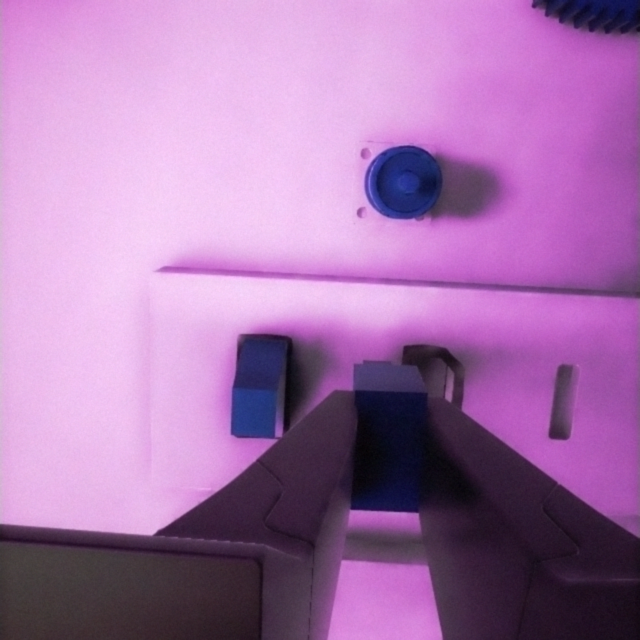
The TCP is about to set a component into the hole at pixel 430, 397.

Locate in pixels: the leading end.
(379, 399)
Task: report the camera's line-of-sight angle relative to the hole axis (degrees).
21°
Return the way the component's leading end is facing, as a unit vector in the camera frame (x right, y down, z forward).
[0.04, -0.20, 0.98]
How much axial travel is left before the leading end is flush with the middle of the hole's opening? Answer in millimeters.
7.9 mm
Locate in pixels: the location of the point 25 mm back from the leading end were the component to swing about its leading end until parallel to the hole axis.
(388, 450)
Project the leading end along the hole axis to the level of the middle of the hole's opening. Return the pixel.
(377, 387)
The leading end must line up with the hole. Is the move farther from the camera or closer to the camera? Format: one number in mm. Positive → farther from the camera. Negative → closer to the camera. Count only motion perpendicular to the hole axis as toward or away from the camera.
5.6
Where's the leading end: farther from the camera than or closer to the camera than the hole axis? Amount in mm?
Closer, 5.6 mm
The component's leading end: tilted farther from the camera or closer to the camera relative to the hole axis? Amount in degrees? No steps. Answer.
Farther, 1°
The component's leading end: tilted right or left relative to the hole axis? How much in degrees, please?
0°
